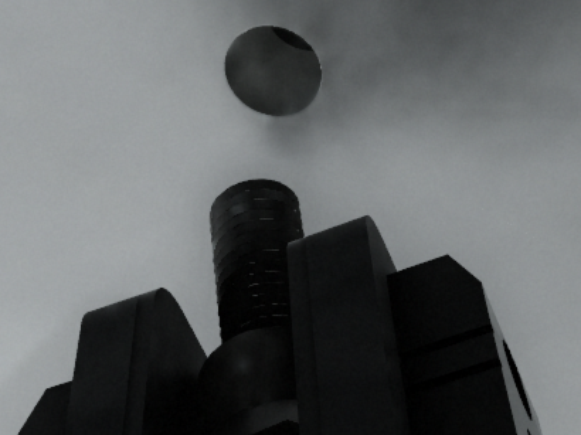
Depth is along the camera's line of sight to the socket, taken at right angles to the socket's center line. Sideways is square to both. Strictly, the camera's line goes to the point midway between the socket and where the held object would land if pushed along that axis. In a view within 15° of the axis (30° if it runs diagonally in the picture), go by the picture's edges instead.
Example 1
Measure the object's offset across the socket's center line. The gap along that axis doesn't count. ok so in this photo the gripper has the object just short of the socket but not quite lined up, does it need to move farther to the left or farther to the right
farther to the left
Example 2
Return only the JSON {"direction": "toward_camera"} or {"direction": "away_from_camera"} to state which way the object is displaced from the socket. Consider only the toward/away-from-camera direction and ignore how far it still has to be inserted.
{"direction": "away_from_camera"}
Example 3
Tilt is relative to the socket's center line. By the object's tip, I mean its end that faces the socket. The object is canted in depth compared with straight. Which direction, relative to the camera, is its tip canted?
Toward the camera
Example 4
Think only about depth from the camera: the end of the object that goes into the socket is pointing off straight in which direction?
Toward the camera
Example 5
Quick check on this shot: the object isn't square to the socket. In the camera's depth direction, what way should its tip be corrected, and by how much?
Away from the camera, 2.5°
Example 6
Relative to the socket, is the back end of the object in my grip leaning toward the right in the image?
Yes
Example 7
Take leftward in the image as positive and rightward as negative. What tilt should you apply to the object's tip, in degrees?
-23.1°
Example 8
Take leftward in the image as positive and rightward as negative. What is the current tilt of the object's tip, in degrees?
23.1°
